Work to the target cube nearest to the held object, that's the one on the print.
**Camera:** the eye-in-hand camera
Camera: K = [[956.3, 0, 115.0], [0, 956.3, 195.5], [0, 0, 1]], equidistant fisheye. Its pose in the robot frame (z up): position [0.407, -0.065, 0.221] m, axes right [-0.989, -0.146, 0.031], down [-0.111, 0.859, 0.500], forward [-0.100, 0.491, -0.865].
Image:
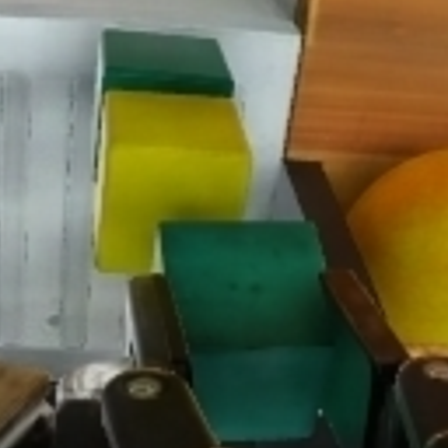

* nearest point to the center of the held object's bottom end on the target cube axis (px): (178,252)
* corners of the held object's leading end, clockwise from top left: (157,219), (314,219), (285,318), (145,321)
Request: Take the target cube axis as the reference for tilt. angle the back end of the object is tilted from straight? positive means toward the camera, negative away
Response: -14°
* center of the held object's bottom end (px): (226,272)
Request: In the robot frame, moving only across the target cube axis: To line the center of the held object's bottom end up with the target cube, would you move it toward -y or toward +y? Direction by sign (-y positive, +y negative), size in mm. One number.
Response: 3.6
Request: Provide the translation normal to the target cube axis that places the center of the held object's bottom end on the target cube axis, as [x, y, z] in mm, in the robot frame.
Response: [10.2, -3.6, 0.0]
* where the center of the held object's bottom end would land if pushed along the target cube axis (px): (218,239)
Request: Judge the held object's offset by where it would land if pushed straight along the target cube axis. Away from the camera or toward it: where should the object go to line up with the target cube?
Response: Toward it
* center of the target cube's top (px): (172,218)
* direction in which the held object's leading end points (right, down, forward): [-0.05, -0.69, 0.72]
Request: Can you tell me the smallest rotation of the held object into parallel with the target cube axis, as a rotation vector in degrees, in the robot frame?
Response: [14, 3, 0]
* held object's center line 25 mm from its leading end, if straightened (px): (244,355)
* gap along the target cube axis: 12.1 mm
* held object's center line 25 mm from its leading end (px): (244,378)
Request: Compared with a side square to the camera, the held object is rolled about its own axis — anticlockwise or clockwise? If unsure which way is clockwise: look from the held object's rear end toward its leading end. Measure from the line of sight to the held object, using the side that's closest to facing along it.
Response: clockwise
